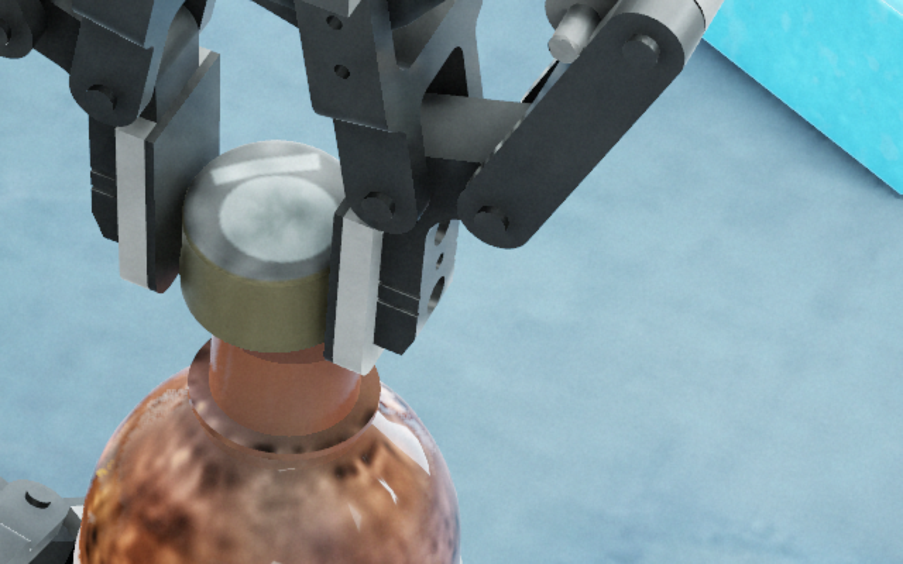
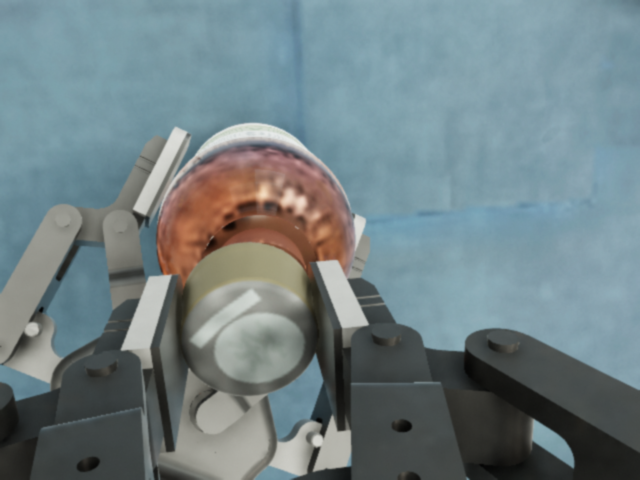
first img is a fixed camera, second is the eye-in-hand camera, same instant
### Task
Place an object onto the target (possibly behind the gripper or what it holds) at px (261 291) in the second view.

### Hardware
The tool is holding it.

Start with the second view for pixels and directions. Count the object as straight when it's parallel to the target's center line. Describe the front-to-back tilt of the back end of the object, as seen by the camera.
Leaning away from the camera

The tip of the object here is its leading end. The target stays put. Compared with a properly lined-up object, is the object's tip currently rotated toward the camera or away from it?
The tip is rotated 10° toward the camera.

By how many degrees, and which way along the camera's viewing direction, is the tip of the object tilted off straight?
10° toward the camera

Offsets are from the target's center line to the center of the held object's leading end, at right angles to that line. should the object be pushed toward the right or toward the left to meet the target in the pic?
toward the right

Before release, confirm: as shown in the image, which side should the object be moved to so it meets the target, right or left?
Right

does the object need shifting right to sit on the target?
yes
